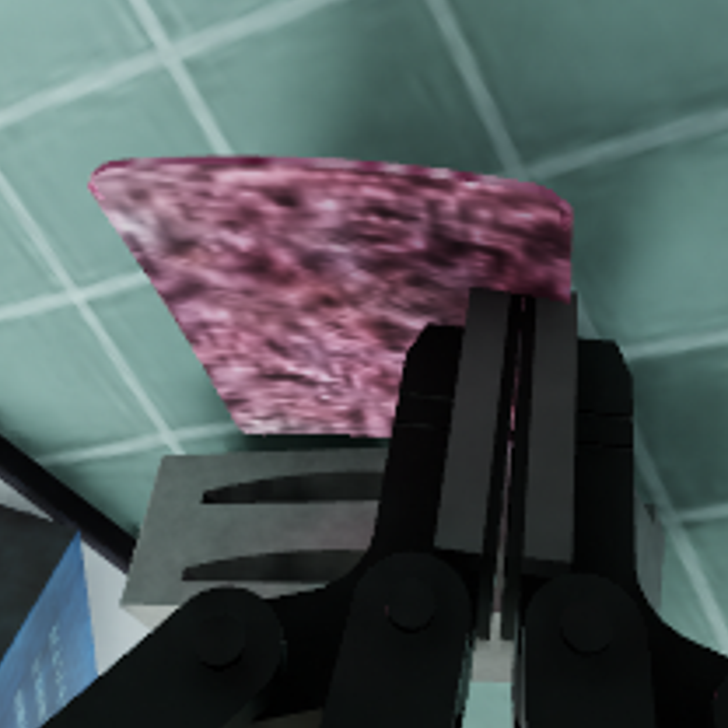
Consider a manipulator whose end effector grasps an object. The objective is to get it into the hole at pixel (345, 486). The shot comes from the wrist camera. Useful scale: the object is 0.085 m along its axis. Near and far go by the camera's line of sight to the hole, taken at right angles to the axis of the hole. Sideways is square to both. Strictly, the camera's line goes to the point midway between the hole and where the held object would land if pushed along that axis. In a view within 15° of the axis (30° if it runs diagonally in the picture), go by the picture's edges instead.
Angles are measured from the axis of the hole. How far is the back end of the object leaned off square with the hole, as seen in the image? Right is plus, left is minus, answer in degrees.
6°
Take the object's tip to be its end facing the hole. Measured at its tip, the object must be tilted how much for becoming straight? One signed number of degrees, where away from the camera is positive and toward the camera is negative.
-16°
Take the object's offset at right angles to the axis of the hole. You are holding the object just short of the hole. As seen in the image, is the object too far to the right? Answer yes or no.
Yes
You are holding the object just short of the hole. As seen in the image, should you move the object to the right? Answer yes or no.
No
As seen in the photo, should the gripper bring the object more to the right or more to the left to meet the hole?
It should bring it more to the left.
